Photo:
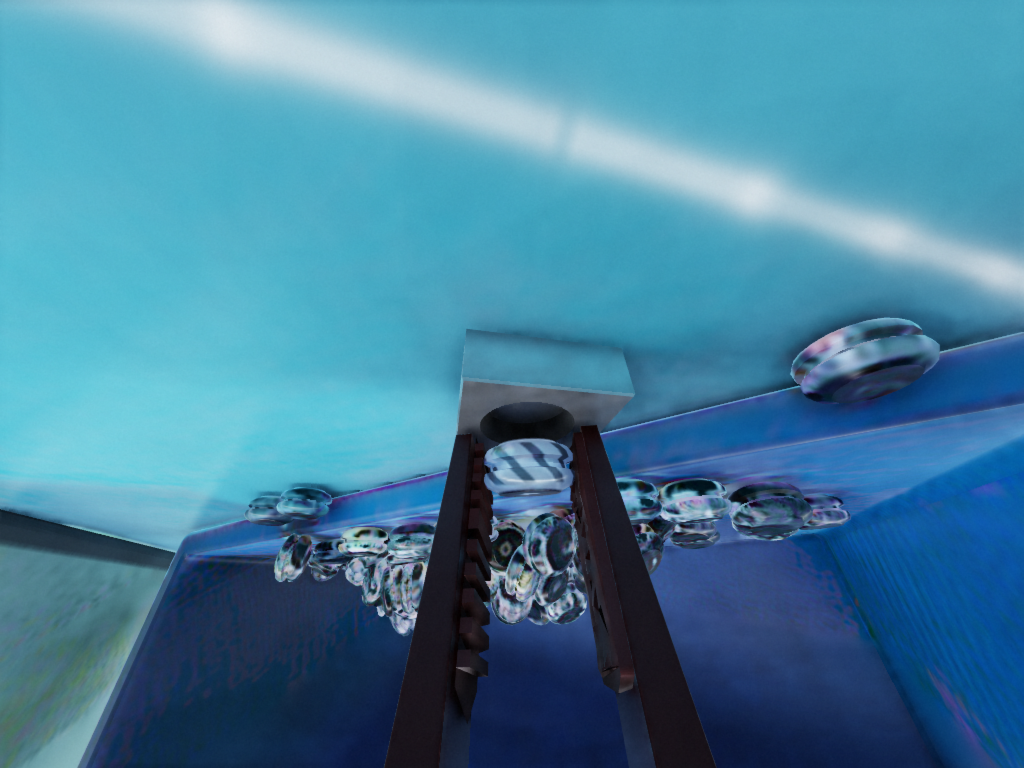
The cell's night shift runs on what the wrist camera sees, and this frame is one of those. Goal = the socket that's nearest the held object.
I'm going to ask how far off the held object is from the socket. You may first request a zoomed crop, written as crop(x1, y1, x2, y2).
crop(440, 350, 600, 510)
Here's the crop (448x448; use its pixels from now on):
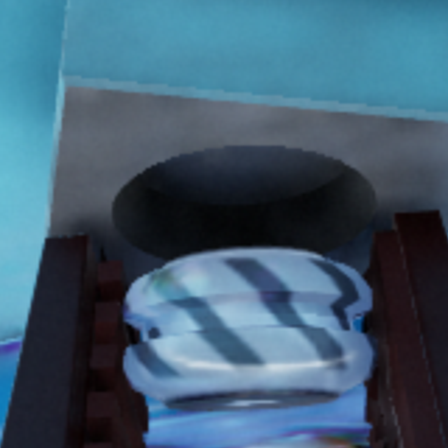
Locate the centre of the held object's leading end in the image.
[243, 266]
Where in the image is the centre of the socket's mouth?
[243, 215]
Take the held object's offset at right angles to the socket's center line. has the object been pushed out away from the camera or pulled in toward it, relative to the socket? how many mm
pushed out away from the camera, 5.7 mm
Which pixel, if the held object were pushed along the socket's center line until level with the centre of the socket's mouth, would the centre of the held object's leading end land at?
[242, 243]
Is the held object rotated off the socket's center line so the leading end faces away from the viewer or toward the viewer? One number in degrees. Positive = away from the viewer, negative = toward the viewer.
-11
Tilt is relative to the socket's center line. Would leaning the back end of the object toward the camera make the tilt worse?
No
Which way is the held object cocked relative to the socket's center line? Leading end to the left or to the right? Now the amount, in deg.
0°
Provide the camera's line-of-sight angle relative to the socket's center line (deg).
63°
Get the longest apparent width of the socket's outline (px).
266 px
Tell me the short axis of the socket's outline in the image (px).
123 px
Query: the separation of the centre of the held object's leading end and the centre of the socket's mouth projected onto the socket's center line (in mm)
2.3 mm
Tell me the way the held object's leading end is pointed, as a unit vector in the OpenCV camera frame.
[-0.04, -0.91, 0.41]
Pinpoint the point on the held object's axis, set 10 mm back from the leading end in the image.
[250, 379]
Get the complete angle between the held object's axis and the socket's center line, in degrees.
11°
